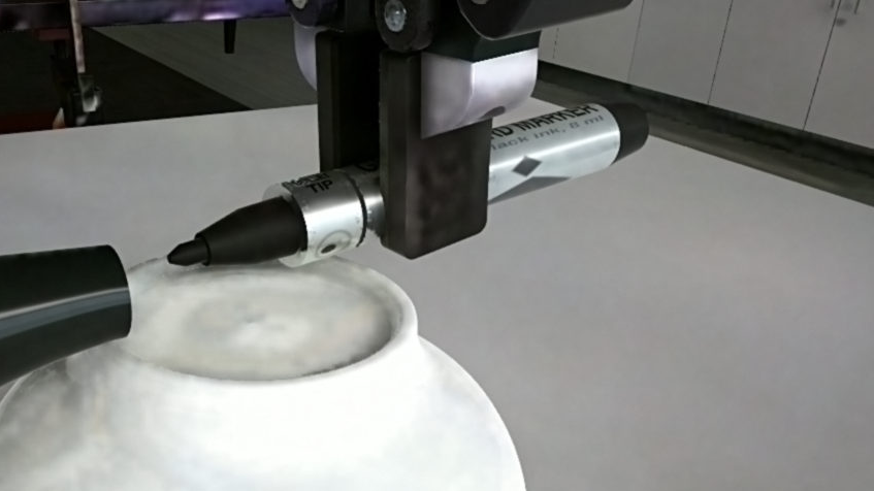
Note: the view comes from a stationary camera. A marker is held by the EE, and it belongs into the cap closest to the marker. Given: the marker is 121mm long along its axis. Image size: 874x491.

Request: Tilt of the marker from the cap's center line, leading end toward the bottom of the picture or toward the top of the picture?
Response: down
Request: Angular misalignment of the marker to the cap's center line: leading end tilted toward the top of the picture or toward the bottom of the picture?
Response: down
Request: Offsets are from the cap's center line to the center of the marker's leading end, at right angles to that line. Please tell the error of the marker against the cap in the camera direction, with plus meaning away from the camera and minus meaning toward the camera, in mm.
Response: +1.6 mm
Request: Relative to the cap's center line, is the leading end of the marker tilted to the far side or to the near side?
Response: near side
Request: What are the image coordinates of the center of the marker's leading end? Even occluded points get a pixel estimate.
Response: (167, 259)
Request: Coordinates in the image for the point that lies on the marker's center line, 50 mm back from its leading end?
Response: (394, 194)
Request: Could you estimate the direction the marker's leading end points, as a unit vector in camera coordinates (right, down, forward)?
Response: [-0.83, 0.30, -0.48]
